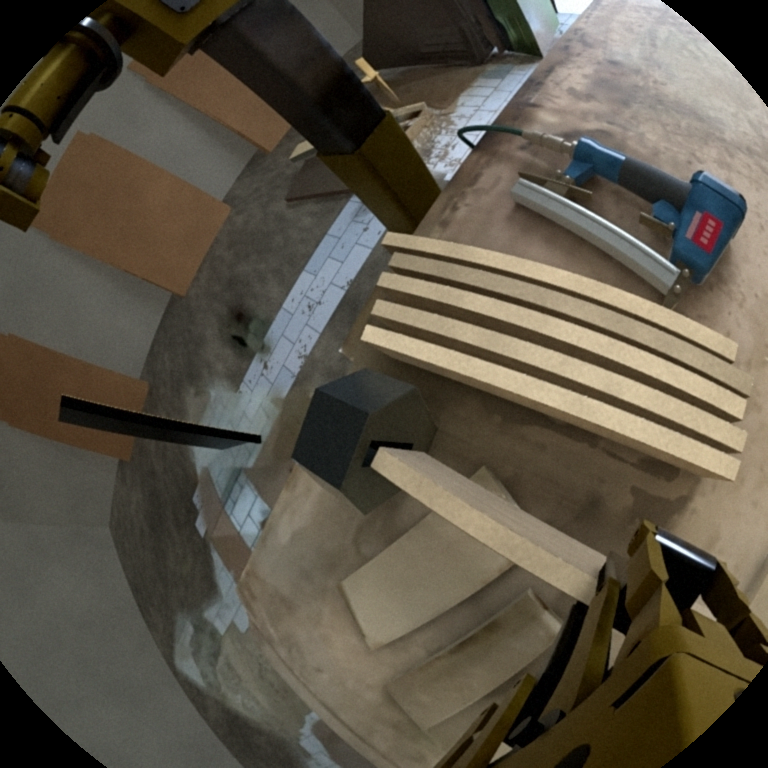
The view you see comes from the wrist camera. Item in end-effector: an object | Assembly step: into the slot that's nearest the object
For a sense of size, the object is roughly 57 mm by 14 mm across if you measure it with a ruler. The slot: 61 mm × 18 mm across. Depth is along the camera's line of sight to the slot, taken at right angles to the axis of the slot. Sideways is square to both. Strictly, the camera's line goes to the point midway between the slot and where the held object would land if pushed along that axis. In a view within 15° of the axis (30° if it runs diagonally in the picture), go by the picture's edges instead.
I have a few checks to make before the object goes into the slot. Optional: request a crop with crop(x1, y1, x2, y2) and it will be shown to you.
crop(220, 330, 620, 730)
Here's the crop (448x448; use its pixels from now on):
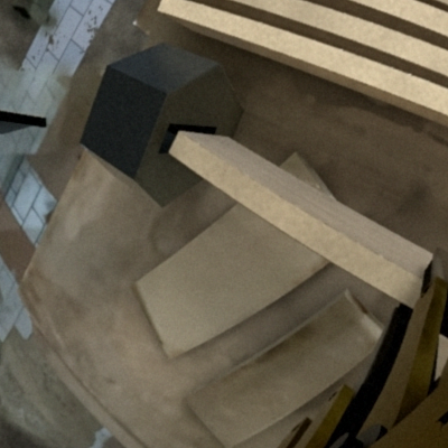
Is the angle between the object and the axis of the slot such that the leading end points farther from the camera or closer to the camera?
farther
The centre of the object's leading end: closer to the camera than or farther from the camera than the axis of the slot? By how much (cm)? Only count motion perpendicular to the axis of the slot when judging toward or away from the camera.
closer, 0.02 cm
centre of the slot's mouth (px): [191, 139]
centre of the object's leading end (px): [200, 144]
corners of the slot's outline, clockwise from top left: [169, 123], [217, 127], [207, 151], [157, 153]
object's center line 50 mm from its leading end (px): [269, 187]
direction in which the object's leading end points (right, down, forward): [-0.71, -0.37, 0.60]
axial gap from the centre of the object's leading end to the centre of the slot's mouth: 0.73 cm
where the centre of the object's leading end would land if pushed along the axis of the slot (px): [190, 139]
